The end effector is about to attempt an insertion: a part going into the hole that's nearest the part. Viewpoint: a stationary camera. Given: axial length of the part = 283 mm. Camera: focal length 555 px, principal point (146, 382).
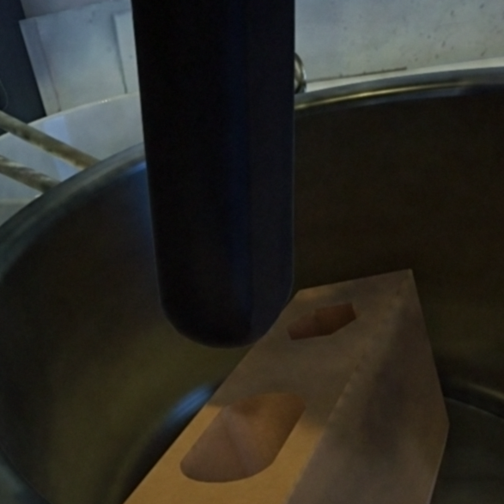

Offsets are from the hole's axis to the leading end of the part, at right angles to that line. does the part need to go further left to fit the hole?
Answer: yes

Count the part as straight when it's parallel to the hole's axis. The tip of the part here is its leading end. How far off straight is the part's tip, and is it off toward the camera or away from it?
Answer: 2°, away from the camera

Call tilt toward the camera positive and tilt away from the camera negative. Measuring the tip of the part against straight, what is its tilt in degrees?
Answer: -2°

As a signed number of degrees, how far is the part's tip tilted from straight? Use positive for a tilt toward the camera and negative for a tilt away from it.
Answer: -2°

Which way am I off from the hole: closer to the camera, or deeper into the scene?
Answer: Deeper into the scene.

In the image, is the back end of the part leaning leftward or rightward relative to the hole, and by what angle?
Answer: Rightward, 16°

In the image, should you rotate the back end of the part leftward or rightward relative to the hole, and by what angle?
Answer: Leftward, 16°
